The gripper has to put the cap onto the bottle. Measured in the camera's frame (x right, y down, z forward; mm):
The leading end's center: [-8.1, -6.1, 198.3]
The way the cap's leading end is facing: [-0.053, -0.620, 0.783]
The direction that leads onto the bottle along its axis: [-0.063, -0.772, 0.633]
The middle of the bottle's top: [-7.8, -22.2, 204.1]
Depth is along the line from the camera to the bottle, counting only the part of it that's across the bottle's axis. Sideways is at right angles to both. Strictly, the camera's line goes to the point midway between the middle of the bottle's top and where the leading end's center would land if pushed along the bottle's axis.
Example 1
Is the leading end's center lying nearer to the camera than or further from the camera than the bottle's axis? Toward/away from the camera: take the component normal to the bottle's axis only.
Further
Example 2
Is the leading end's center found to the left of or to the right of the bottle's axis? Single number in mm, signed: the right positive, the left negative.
-1
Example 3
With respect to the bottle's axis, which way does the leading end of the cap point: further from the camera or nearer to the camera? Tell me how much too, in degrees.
Further, 12°
